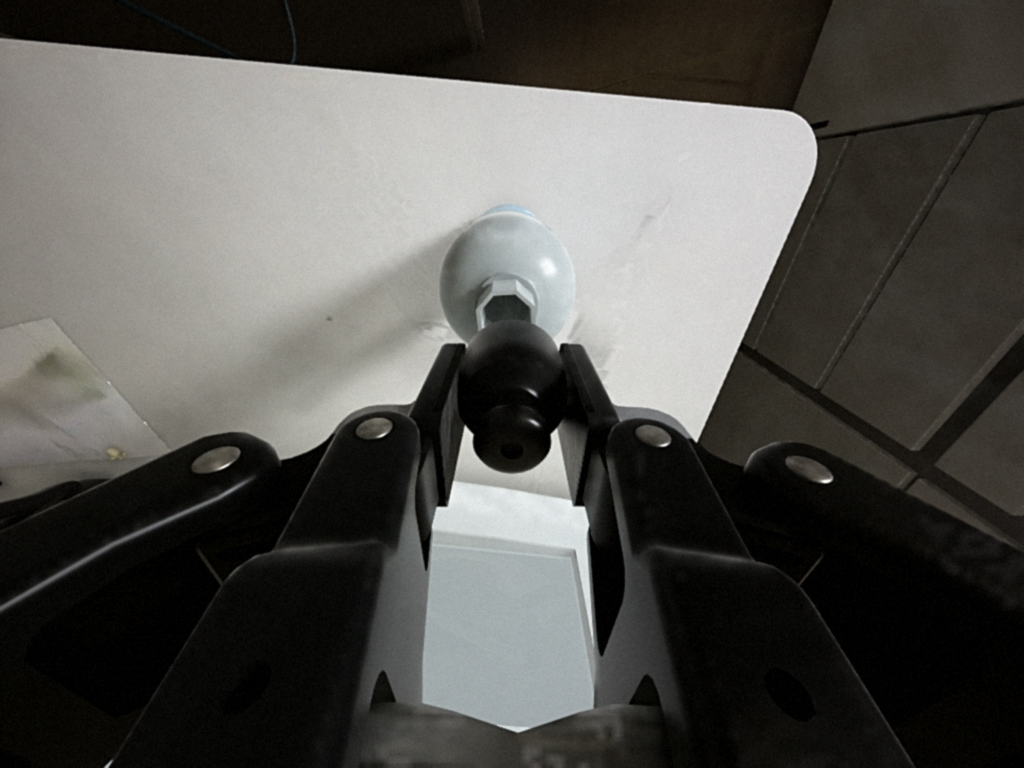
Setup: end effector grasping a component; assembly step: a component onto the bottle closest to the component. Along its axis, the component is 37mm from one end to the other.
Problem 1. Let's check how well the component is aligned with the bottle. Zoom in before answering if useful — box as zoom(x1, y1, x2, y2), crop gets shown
zoom(360, 270, 630, 540)
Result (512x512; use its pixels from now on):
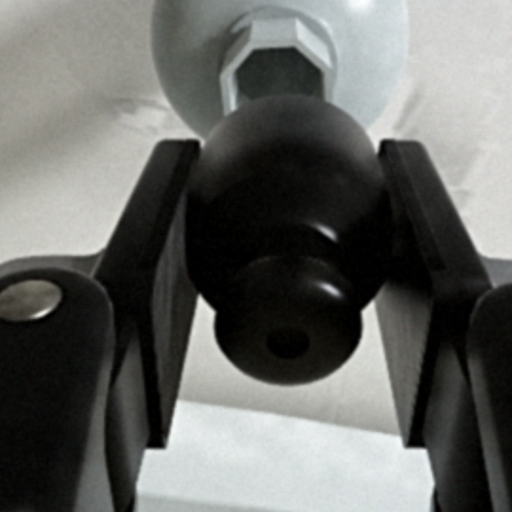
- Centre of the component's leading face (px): [288, 177]
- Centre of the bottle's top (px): [277, 95]
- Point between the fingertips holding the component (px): [288, 197]
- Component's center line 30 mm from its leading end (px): [288, 301]
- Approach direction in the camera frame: [-0.01, -0.51, 0.86]
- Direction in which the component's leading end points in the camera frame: [0.00, -0.51, 0.86]
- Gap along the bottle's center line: 28.8 mm
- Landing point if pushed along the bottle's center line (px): [287, 110]
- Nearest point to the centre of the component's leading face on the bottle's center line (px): [275, 159]

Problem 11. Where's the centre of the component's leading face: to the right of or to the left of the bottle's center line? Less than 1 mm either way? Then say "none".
Right

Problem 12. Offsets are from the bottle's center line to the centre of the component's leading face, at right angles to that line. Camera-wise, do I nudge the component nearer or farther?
nearer

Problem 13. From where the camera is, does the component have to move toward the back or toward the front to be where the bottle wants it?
front

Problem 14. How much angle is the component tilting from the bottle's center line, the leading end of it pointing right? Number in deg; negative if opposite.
0

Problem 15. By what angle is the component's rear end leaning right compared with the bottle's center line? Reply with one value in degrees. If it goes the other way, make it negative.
0
